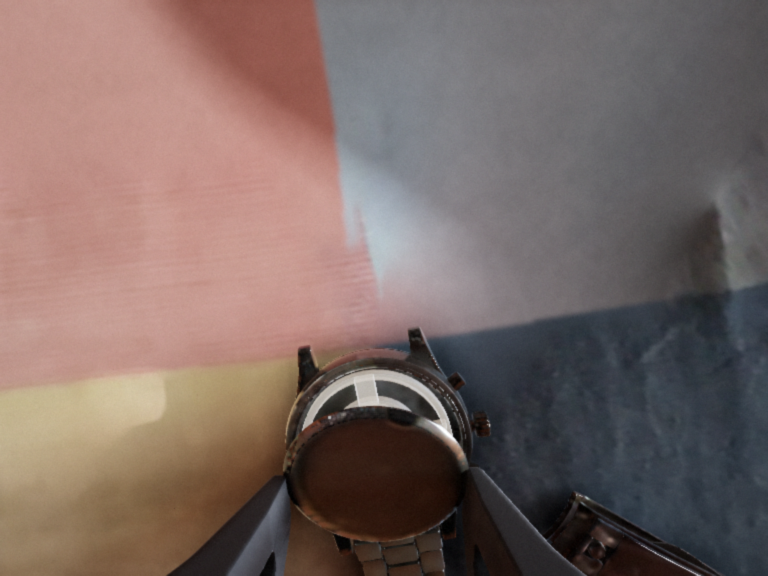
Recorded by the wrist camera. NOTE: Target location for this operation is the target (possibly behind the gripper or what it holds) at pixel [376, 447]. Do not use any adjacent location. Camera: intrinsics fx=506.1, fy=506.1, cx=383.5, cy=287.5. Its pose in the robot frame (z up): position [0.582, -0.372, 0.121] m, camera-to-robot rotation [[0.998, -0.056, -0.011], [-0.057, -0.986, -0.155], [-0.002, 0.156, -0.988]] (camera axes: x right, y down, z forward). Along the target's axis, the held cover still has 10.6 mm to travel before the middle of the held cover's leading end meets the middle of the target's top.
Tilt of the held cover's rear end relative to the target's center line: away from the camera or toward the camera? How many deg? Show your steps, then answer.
If it were straight, the held cover would be seen about 29° from end-on
It's seen about 48° from end-on
Its rear end leans 48 - 29 = 19° away from the camera, so its leading end points toward the camera
Answer: 19 degrees away
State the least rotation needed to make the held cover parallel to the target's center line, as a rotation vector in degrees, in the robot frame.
[-18, 2, 0]
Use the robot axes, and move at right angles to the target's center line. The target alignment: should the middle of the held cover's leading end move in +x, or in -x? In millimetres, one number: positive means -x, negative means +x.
0.0
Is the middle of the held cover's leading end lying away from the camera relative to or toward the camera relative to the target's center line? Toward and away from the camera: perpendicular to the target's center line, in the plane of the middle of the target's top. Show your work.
Leading end at (376,475), target at (376,447)
Gap along the axis ≈ 10.6 mm
Pushed straight on, it lands at (376,451)
Its miss has a component of 3.9 px away from the camera
Scale that way ≈ 4.01 px/mm
Offset = 3.9 / 4.01 = 1.0 mm
Answer: away
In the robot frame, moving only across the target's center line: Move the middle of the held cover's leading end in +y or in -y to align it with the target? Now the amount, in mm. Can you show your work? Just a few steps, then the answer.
Move right ≈ -0.1 mm, along [1.00, -0.09, 0.00]
Move away from the camera ≈ -1.0 mm, along [-0.09, -1.00, 0.00]
y: -0.1 × -0.09 + -1.0 × -1.0 = 1.0 mm
Answer: 1.0 mm +y
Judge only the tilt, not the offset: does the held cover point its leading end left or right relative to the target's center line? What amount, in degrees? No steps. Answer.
0 degrees
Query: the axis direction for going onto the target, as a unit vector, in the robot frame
[0.00, 0.00, -1.00]
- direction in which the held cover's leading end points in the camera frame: [0.02, -0.46, 0.89]
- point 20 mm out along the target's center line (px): (375,495)
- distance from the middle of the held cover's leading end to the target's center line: 1.0 mm
